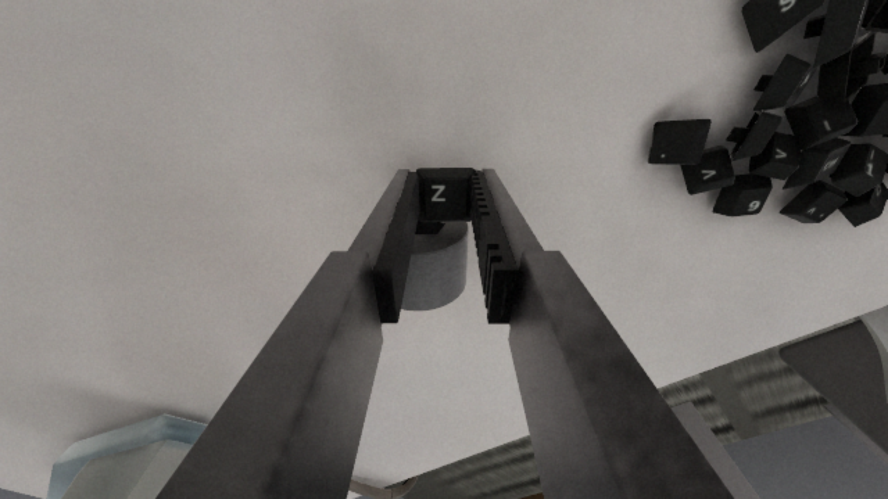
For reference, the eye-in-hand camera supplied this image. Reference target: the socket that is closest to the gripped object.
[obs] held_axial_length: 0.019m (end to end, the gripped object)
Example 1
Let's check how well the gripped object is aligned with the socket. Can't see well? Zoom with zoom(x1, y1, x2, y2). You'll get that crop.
zoom(320, 130, 510, 320)
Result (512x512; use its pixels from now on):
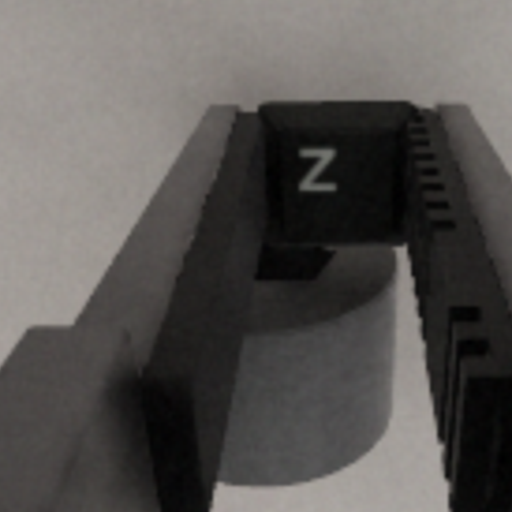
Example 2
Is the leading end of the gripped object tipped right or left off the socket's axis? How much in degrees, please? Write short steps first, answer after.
Leading end at (338,251)
10 mm back along its center line: (338,176)
If it were straight, that would be at (338,176)
The difference has a component of 0.2 px left
At about 8.47 px/mm, that's 0.2 / 8.47 = 0.0 mm
Its rear end leans asin(0.0 / 10) = 0° that way
Answer: 0°
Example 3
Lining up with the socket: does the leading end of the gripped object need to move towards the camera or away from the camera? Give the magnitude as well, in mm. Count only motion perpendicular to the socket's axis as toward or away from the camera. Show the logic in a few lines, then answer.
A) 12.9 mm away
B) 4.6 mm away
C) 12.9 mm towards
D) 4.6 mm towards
Leading end at (338,251), socket at (262,257)
Gap along the axis ≈ 3.0 mm
Pushed straight in, it lands at (338,272)
Its miss has a component of 17.3 px towards the camera
Scale that way ≈ 3.75 px/mm
Offset = 17.3 / 3.75 = 4.6 mm
Answer: B
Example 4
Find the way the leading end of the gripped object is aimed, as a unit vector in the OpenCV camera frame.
[0.01, 0.84, 0.54]
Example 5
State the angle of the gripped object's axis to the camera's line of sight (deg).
62
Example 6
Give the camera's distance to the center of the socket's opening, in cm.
10.4 cm
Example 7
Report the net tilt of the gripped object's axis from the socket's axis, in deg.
0
